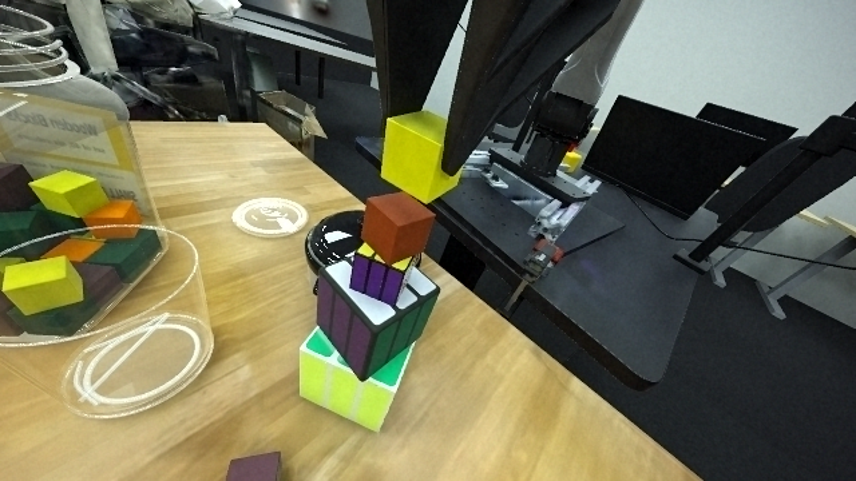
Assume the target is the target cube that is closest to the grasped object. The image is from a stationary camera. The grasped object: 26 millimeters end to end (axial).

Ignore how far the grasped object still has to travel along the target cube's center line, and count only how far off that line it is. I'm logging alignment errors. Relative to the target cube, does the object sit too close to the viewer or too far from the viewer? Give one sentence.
It sits too close to the viewer.
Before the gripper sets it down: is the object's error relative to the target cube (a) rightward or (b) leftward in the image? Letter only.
a
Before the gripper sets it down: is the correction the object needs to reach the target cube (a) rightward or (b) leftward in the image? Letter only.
b
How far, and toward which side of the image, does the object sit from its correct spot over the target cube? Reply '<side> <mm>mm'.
right 5.2mm
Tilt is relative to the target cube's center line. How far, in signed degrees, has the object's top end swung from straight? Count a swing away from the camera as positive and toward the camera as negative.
-6.2°
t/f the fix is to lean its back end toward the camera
false
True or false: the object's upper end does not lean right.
true
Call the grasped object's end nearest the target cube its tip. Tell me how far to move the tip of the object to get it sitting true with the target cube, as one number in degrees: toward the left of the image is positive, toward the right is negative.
2.8°
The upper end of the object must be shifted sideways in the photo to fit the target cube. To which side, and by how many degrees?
Right, 2.8°
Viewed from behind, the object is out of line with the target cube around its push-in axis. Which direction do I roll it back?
Clockwise
